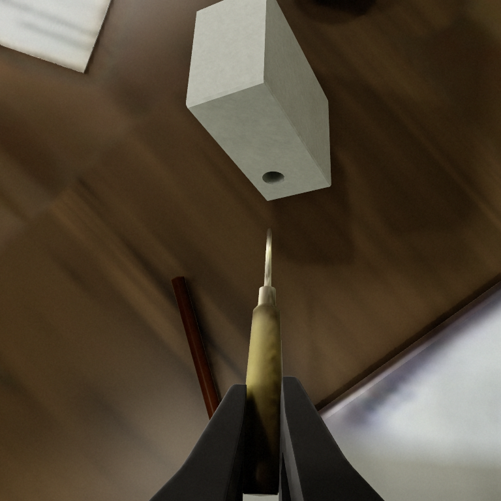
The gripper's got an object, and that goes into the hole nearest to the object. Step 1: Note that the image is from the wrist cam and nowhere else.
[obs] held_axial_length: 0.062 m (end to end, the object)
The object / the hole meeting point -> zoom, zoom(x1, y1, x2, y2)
zoom(170, 150, 390, 370)
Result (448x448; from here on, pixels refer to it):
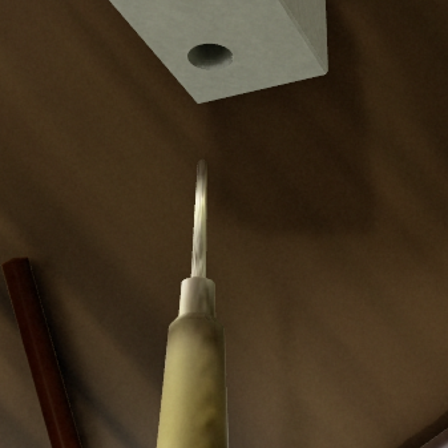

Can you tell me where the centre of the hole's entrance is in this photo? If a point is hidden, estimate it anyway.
(210, 57)

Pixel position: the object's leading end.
(202, 158)

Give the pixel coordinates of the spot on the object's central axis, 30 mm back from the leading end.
(195, 394)

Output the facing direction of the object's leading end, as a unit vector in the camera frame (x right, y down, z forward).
[0.04, -0.90, 0.43]

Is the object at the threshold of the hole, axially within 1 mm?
no

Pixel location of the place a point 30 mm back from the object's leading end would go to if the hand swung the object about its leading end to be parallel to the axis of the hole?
(196, 393)

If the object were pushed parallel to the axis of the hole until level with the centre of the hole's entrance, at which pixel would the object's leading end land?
(203, 97)

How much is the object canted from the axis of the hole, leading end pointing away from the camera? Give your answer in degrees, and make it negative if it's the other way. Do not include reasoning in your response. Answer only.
-1

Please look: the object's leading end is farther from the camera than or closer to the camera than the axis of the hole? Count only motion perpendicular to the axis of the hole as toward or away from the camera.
farther

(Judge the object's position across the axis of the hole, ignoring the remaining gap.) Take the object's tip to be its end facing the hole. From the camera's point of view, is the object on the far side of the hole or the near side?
The far side
